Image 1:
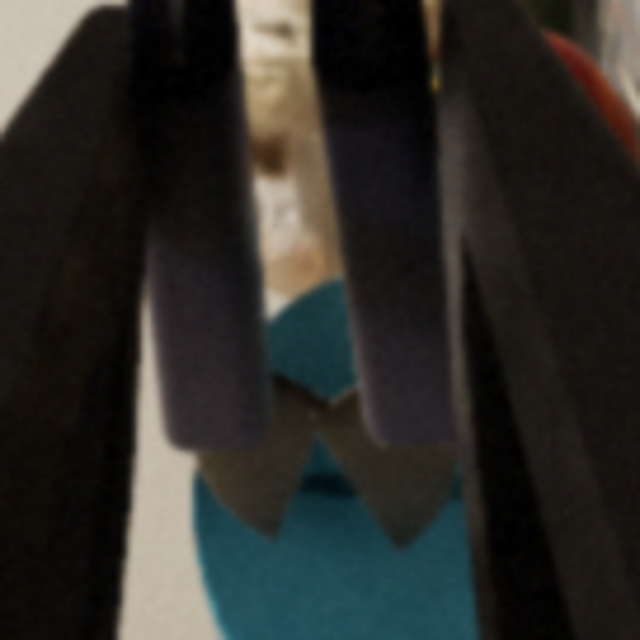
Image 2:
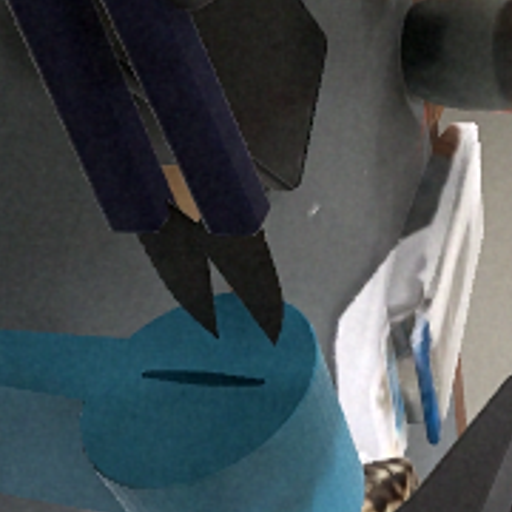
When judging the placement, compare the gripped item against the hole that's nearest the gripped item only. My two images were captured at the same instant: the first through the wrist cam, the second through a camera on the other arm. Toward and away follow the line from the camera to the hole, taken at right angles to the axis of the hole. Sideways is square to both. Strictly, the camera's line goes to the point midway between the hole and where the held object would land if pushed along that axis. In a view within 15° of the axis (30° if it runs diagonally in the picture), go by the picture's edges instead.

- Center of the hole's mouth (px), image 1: [406, 486]
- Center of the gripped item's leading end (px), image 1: [336, 547]
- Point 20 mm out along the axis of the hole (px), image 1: [403, 396]
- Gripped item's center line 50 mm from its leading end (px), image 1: [307, 299]
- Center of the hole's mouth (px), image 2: [203, 378]
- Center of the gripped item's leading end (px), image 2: [246, 343]
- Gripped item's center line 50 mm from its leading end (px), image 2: [156, 135]
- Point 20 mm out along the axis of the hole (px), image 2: [166, 309]
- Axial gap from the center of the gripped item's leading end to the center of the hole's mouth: 3.0 mm
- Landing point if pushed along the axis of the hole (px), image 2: [251, 352]
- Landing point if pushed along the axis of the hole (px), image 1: [337, 559]
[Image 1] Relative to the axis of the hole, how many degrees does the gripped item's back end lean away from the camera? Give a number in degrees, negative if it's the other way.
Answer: -0.4
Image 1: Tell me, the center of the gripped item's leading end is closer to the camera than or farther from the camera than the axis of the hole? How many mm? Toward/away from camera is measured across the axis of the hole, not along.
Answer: Closer, 5.4 mm
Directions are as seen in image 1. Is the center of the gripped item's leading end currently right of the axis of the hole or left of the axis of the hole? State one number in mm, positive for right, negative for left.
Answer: -6.8
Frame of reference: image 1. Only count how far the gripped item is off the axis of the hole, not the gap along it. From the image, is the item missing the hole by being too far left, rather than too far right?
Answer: Yes
